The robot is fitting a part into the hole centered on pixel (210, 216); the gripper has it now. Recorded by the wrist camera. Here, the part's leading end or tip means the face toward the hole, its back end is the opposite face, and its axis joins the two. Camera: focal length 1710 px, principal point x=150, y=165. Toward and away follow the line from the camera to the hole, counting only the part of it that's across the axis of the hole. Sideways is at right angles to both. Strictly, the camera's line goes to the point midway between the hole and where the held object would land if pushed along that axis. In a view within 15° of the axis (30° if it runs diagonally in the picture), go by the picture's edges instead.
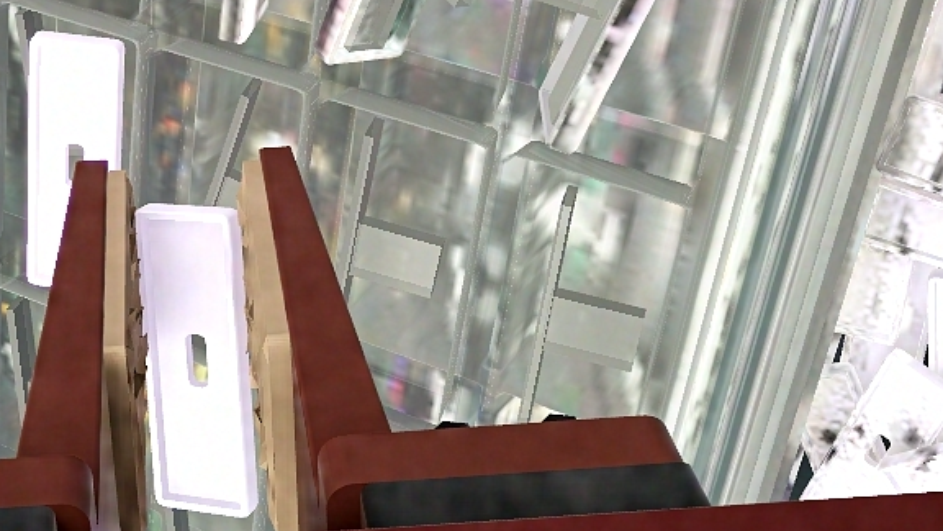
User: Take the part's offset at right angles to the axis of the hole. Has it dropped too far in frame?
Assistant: Yes
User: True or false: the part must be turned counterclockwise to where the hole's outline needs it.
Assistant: False
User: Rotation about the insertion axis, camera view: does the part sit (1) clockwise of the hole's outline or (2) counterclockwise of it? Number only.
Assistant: 2
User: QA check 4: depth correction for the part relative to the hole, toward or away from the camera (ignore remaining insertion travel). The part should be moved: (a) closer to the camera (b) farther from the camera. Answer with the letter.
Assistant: b
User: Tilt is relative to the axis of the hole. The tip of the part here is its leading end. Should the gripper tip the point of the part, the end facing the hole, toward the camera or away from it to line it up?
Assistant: Toward the camera
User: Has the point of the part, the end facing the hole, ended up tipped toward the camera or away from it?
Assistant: Away from it
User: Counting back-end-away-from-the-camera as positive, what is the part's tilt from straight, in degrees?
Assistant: -9.6 degrees
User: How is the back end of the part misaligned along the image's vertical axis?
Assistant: Tilted up
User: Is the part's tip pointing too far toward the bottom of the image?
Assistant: Yes
